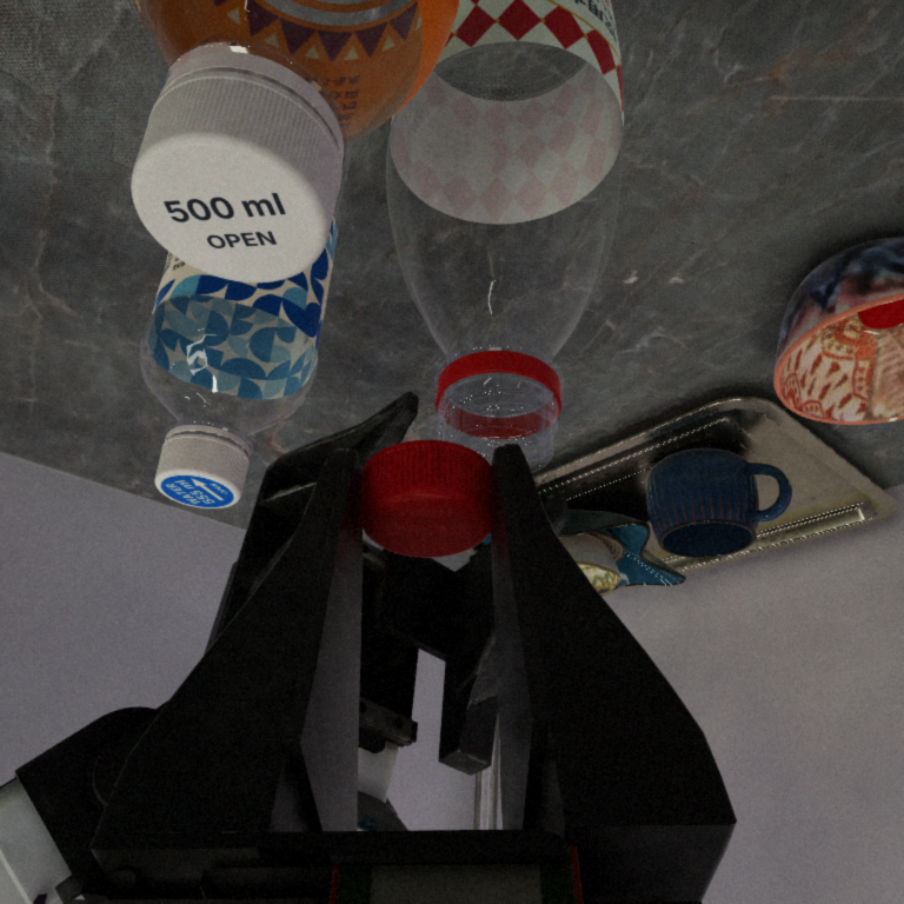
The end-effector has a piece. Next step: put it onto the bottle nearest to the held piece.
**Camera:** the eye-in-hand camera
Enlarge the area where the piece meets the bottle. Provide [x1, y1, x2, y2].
[250, 220, 680, 650]
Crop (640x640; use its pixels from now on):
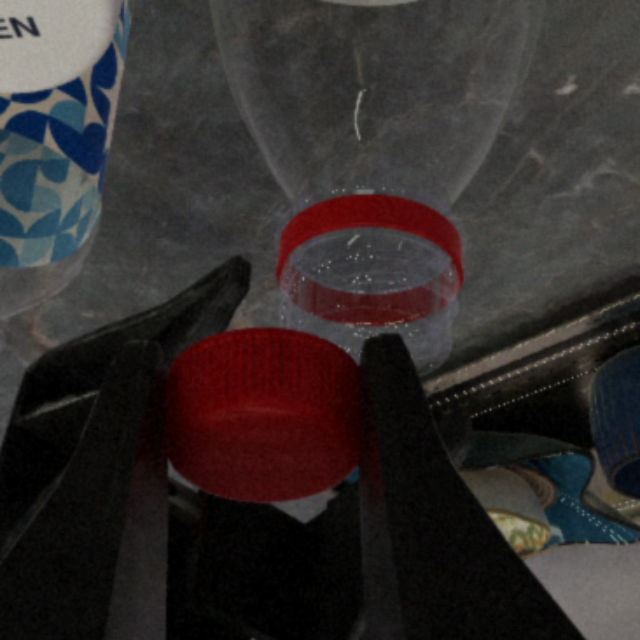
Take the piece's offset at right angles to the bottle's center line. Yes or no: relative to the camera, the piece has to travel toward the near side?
Yes
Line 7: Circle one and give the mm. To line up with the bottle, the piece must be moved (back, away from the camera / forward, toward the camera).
Forward, toward the camera, 2.9 mm
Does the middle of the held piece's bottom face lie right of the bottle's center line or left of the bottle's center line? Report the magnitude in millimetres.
Left, 14.6 mm
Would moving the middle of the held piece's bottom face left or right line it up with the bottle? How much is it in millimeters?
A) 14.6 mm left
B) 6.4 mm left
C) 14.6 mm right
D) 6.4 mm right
C
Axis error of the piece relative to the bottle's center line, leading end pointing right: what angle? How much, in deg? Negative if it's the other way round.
-3
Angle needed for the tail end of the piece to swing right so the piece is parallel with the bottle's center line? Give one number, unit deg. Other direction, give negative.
-3
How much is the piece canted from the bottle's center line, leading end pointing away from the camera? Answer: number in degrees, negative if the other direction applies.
6
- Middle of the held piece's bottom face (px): (265, 385)
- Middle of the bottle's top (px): (367, 347)
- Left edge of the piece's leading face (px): (166, 385)
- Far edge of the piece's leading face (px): (266, 436)
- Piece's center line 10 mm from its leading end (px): (264, 444)
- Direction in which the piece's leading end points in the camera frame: [-0.01, -0.81, 0.58]
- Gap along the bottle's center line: 5.6 mm
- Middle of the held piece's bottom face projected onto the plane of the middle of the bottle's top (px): (267, 351)
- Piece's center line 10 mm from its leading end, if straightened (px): (260, 448)
